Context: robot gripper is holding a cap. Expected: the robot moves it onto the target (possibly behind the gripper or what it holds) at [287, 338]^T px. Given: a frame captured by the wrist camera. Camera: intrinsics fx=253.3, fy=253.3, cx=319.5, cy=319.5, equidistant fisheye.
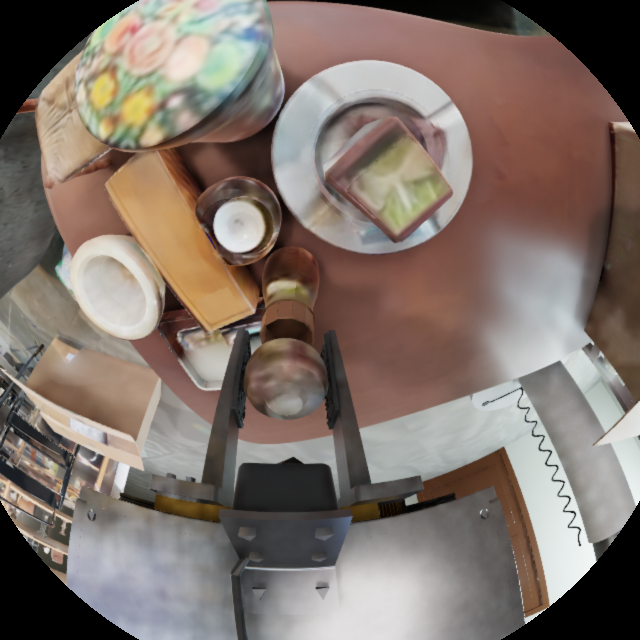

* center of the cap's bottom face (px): (286, 369)
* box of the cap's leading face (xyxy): [248, 337, 323, 396]
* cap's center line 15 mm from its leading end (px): (285, 388)
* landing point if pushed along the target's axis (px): (287, 329)
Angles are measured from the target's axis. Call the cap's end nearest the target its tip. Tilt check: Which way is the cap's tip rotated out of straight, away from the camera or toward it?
The tip is rotated 11.1° away from the camera.
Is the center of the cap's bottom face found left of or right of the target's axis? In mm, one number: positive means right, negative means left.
0.0
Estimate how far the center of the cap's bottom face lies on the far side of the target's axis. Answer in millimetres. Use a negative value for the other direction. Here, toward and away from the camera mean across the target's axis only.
-7.8
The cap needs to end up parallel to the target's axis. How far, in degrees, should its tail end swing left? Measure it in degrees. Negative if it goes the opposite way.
+1.1
